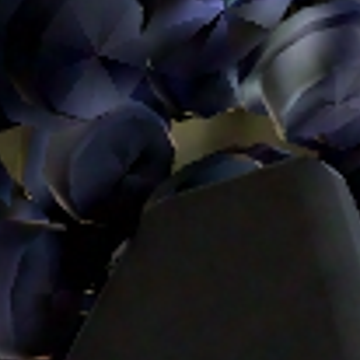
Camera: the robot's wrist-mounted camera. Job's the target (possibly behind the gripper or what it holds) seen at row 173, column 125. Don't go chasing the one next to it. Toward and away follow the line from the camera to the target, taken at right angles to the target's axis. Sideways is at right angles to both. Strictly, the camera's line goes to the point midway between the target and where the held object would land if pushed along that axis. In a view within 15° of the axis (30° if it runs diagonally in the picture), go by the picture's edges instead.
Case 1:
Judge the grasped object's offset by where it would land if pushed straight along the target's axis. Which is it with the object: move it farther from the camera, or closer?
Move it closer to the camera, 3.6 mm.
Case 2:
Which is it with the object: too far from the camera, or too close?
Too far from the camera, 3.6 mm.
